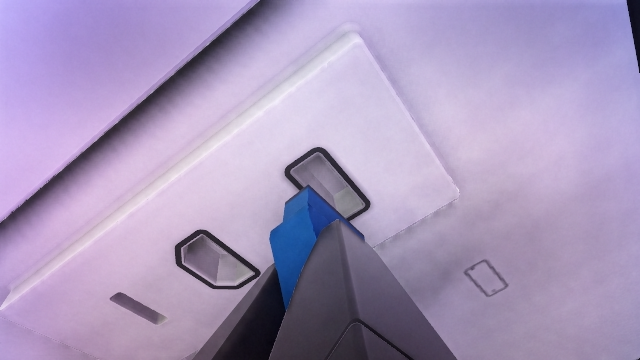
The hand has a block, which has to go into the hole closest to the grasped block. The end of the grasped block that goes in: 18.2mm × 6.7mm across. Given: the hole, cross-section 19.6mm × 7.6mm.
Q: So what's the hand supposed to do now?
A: Swing the block's tail end 6 deg right and 4 deg to the far side, pivoting on its leading end. Twist it 6 deg clockwise, as seen from its tail end. Shift the block 2.3 mm right. Then slide it straight in.

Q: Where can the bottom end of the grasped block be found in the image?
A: [325, 219]

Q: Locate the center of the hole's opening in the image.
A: [329, 189]

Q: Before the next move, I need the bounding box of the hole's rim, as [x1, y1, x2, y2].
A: [291, 153, 364, 221]

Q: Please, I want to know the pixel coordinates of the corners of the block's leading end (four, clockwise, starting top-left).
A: [284, 202], [308, 184], [364, 235], [341, 251]

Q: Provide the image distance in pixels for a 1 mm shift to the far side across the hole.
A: 3.4

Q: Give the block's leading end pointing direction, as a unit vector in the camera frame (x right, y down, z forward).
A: [0.00, -0.53, 0.85]

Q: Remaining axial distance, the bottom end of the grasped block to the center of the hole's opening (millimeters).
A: 10.0 mm

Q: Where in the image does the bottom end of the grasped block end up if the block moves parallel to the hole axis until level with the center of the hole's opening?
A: [320, 192]

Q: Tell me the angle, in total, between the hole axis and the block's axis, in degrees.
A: 7
